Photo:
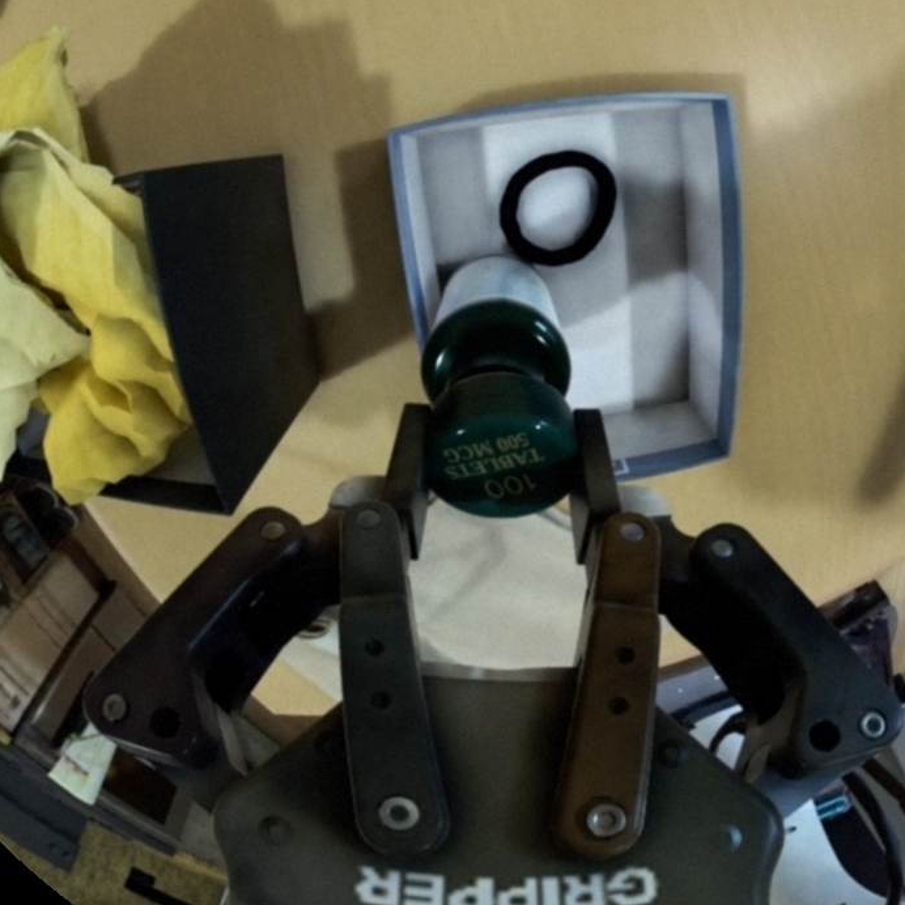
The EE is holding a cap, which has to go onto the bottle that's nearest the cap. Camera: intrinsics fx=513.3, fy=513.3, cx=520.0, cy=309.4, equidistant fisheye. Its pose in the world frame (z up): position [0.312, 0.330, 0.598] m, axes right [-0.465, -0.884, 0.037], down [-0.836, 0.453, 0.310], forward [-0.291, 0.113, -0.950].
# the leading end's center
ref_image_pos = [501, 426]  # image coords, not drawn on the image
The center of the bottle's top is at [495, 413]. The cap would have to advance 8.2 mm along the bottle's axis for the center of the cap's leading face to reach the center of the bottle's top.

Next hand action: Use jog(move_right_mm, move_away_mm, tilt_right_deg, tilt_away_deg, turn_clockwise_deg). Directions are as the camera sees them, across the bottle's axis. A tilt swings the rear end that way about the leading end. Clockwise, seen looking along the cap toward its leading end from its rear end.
jog(-1.7, 0.4, 0, -14, 0)
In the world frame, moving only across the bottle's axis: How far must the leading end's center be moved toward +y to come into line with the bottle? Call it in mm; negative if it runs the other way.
1.7
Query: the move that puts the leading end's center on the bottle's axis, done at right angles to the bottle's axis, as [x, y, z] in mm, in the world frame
[0.5, 1.7, 0.0]
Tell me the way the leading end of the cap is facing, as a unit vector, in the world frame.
[0.21, -0.12, -0.97]
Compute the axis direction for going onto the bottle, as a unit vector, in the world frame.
[0.00, 0.00, -1.00]
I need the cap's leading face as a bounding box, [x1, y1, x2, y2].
[429, 370, 573, 473]
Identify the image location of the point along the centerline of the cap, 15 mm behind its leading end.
[501, 468]
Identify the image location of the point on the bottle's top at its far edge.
[495, 457]
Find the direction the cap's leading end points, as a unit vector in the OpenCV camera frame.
[-0.03, -0.53, 0.85]
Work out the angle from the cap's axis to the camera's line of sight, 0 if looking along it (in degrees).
45°
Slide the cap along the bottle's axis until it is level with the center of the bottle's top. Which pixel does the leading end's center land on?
[501, 412]
